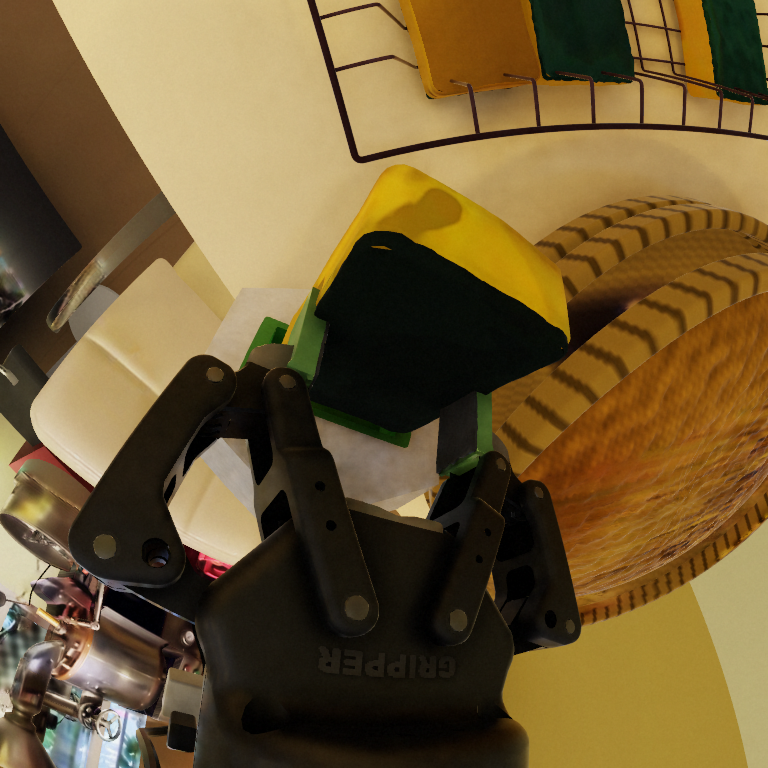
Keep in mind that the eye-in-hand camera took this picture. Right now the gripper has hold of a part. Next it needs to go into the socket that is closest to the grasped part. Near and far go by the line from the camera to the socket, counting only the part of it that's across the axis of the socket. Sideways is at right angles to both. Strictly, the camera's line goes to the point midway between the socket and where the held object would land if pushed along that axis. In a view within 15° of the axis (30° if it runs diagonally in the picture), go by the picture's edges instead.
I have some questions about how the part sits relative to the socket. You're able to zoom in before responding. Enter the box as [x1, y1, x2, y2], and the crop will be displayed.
[120, 100, 510, 490]
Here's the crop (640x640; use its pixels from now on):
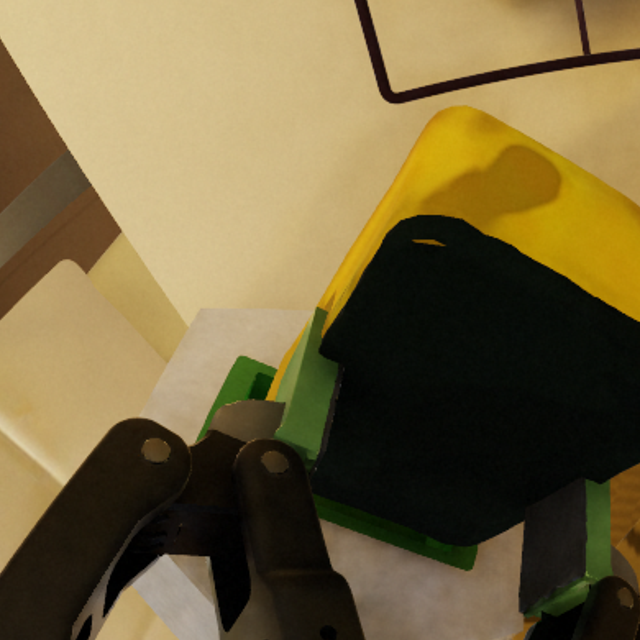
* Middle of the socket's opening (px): (351, 460)
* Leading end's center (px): (371, 458)
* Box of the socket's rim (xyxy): [215, 370, 465, 554]
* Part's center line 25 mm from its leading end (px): (407, 426)
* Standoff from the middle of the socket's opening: 6 mm
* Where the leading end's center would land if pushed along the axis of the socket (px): (364, 469)
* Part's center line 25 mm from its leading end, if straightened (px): (405, 409)

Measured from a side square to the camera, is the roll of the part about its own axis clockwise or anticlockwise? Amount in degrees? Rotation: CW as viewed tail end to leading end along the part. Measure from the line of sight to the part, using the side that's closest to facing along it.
28° anticlockwise

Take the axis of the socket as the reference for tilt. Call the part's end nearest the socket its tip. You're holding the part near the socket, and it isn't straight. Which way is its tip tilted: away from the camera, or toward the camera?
away

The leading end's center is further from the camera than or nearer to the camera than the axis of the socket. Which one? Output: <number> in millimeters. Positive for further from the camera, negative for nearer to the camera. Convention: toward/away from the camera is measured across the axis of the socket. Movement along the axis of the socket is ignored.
0

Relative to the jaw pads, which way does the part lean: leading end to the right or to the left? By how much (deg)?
0°
